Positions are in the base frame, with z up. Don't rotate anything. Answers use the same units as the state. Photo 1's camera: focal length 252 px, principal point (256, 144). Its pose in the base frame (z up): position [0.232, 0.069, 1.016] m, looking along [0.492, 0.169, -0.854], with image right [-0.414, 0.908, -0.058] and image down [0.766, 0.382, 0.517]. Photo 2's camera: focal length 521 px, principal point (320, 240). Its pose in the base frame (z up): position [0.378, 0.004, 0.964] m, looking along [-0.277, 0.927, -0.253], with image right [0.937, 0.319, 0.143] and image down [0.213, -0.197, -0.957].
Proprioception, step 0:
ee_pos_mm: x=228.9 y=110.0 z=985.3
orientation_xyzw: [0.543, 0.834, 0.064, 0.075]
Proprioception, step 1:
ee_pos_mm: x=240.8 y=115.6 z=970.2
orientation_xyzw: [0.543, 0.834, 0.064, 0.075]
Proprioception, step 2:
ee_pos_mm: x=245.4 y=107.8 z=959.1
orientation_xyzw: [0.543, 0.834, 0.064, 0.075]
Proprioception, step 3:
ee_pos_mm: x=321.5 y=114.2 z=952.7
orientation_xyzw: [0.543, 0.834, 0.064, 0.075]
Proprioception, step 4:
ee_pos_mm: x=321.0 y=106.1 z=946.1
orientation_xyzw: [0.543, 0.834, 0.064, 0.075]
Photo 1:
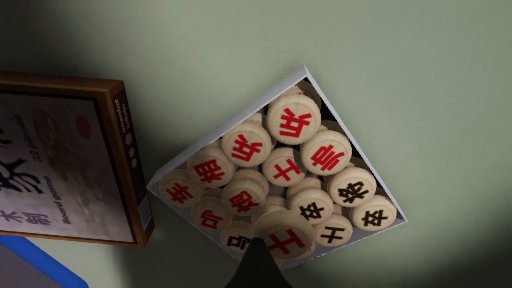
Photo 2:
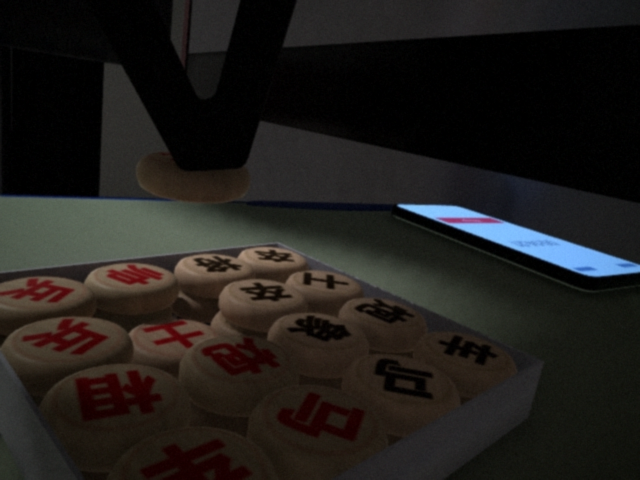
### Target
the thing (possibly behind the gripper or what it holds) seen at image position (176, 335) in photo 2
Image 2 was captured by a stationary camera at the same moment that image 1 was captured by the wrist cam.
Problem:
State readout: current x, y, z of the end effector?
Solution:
x=321.0 y=106.1 z=946.1

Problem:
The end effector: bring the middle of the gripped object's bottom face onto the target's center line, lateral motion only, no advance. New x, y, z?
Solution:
x=318.5 y=107.5 z=946.1

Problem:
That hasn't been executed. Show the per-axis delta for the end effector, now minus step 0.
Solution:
x=92.1 y=-3.9 z=-39.2

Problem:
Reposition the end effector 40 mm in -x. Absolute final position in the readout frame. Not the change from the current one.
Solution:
x=281.0 y=106.1 z=946.1
